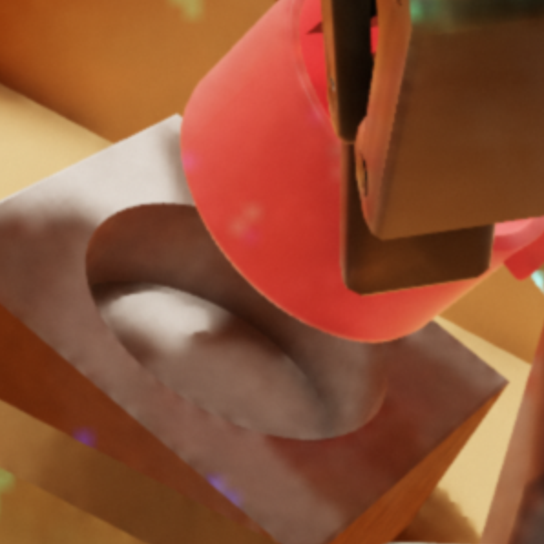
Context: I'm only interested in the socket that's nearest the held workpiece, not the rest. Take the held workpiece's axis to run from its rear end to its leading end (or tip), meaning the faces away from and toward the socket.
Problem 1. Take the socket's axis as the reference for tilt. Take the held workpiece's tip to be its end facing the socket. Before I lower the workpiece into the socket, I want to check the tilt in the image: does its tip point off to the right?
No
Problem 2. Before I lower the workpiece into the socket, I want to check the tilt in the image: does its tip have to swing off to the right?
Yes
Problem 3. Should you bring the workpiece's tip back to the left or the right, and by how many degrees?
The right, 13°
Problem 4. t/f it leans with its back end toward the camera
true
